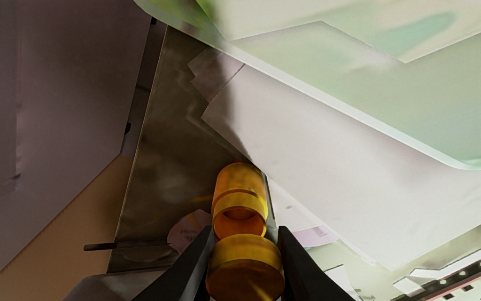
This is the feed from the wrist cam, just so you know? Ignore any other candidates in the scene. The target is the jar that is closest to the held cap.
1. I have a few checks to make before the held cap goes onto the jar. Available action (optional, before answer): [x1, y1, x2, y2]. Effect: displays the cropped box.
[180, 171, 310, 301]
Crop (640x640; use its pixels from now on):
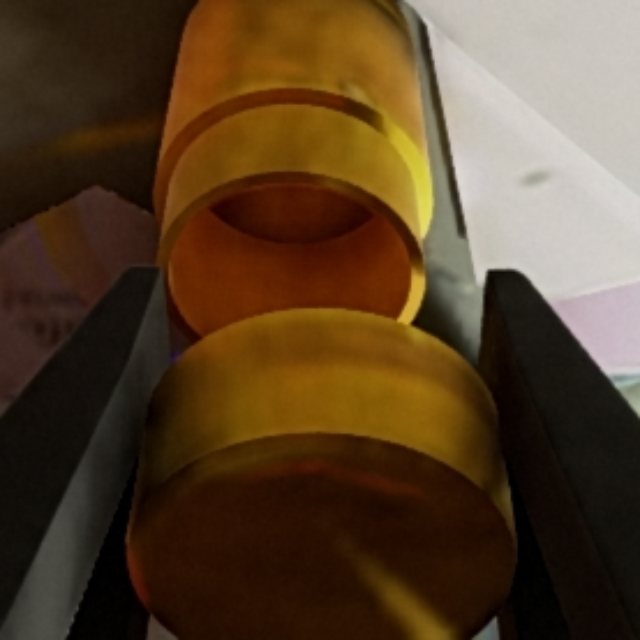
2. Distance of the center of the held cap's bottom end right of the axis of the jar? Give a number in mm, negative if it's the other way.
2.9
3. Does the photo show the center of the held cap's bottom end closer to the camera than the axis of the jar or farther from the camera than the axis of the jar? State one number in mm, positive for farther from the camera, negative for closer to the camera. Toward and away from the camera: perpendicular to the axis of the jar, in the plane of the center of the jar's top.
2.3
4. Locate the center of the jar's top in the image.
[290, 278]
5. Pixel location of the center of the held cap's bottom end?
[321, 439]
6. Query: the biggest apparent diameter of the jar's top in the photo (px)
269 px
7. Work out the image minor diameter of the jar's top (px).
203 px
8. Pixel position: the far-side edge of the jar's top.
[289, 377]
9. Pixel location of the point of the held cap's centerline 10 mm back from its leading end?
[320, 556]
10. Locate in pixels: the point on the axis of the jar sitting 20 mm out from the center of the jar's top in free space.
[283, 470]
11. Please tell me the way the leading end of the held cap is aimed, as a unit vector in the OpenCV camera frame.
[0.03, -0.45, 0.89]
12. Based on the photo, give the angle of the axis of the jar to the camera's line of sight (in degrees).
44 degrees
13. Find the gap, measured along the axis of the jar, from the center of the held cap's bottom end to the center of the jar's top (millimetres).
15.2 mm
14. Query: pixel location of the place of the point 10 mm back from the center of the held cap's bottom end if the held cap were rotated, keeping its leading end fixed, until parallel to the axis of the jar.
[321, 555]
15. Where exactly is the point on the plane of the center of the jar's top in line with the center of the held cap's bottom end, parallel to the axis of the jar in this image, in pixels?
[322, 298]
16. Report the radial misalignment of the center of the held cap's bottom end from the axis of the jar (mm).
3.8 mm
